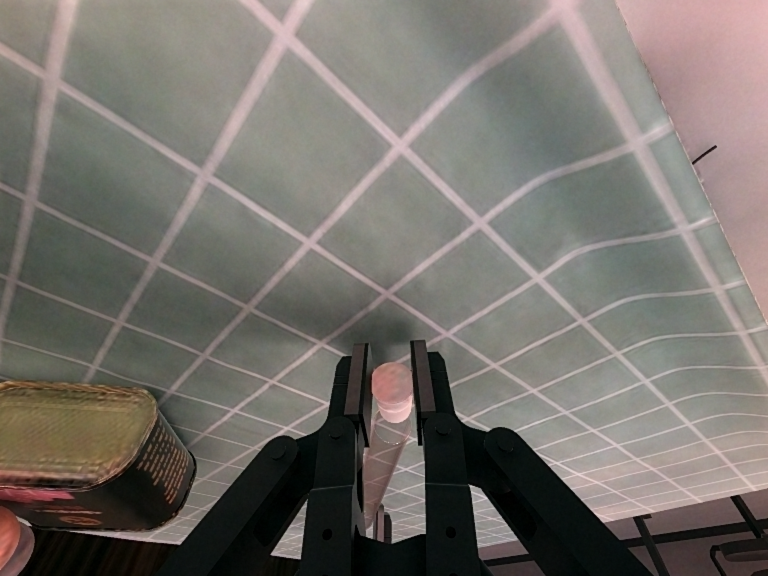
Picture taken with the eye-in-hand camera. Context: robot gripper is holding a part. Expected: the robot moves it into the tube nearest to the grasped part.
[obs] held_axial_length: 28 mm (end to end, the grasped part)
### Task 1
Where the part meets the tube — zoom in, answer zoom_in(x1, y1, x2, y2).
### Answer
zoom_in(330, 370, 460, 500)
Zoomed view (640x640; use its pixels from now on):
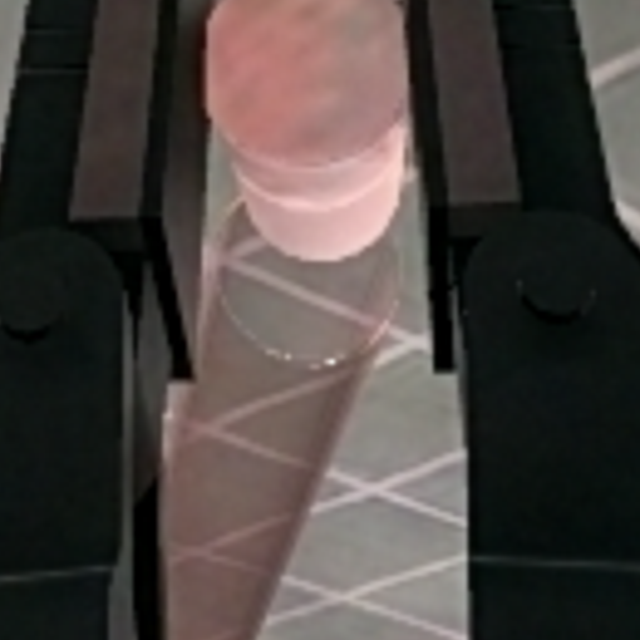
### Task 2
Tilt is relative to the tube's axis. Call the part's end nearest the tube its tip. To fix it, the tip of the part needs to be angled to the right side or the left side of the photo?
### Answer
It needs to be angled to the left side.
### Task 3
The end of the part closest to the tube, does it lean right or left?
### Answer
It leans right.
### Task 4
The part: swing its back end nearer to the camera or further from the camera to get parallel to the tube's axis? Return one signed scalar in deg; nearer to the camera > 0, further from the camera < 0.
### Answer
-7.3
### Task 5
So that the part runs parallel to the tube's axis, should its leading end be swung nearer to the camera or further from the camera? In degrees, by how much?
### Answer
7.3° nearer
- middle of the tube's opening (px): [306, 263]
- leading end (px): [321, 185]
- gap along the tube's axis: 3 mm
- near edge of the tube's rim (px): [279, 350]
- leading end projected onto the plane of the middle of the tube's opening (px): [317, 198]
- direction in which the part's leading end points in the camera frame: [0.08, 0.68, 0.73]
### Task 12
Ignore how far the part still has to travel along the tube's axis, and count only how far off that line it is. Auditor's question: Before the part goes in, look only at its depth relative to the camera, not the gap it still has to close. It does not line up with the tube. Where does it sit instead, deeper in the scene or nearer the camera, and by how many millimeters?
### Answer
Deeper in the scene, 7 mm
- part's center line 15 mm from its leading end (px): [313, 120]
